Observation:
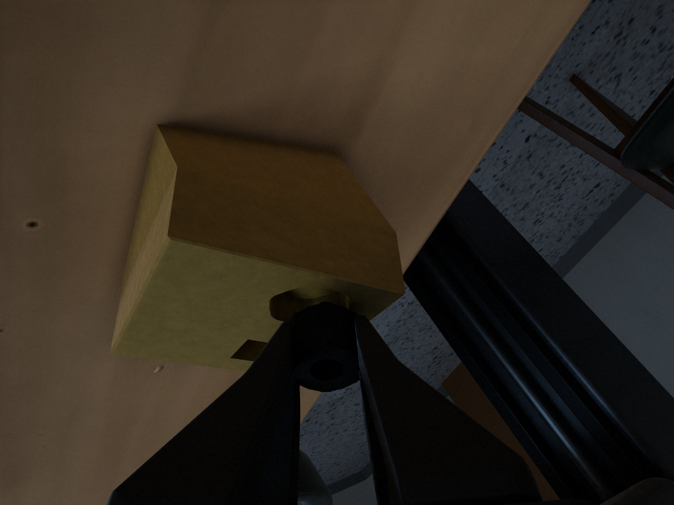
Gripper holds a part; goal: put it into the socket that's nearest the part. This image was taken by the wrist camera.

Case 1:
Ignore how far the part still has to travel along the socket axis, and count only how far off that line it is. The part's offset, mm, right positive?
4.2 mm
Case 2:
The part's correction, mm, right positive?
-4.2 mm
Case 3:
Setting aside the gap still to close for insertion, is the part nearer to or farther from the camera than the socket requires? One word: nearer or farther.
farther
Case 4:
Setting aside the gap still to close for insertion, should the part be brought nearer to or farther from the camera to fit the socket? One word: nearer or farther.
nearer
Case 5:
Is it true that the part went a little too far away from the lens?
Yes
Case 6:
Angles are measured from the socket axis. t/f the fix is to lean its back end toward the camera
false
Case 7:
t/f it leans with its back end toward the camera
true
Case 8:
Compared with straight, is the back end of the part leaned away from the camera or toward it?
Toward the camera
